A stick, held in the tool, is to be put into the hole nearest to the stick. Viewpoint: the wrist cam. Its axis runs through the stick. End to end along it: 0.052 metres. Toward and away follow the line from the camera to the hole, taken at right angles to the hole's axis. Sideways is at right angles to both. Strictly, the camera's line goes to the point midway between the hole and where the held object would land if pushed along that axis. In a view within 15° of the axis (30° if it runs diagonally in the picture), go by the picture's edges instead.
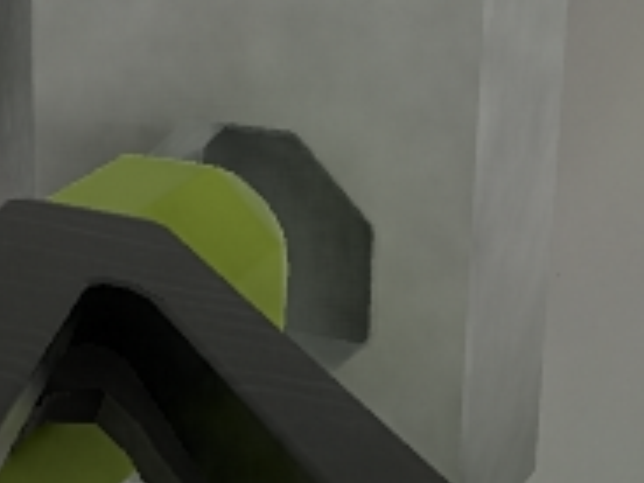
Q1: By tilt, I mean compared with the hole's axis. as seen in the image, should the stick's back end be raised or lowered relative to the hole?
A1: it should be raised.

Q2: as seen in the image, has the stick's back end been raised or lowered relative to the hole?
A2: it's been lowered.

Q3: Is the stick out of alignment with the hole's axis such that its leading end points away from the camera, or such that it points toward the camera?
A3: toward

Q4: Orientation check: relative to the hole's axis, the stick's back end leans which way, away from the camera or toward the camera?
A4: away
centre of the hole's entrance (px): (236, 263)
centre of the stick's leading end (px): (213, 244)
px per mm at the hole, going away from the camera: 10.5
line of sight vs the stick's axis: 34°
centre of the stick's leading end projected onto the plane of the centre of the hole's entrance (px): (220, 240)
